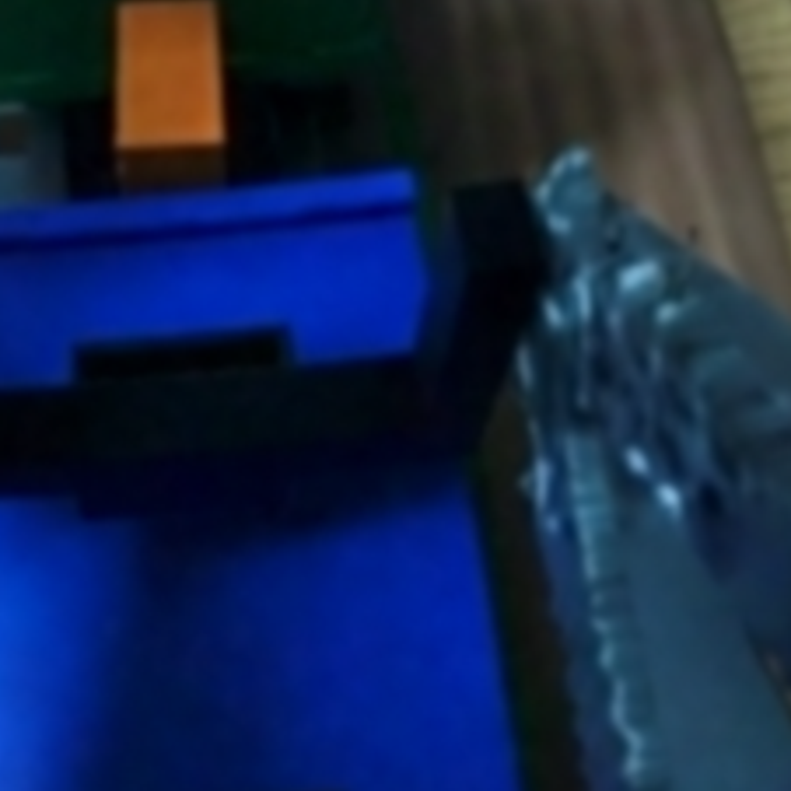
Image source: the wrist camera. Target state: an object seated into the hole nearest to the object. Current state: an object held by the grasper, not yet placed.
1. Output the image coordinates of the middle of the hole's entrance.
(184, 382)
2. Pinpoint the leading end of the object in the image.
(184, 486)
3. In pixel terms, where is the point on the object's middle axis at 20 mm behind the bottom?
(177, 399)
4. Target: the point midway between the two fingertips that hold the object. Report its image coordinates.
(171, 318)
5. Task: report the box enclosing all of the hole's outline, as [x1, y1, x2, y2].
[80, 332, 291, 431]
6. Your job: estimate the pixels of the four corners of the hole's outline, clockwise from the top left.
(80, 350), (281, 332), (291, 412), (83, 431)
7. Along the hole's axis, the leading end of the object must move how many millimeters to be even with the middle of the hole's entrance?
6.8 mm
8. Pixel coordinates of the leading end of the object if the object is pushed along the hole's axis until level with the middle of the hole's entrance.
(186, 509)
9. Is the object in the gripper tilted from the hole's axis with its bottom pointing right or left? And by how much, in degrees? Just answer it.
0.4 degrees left
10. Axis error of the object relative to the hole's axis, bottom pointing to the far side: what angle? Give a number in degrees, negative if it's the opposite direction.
-0.7
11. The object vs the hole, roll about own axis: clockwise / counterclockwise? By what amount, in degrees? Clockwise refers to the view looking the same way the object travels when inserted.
0.0 degrees
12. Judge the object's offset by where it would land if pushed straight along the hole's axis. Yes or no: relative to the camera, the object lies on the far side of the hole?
No
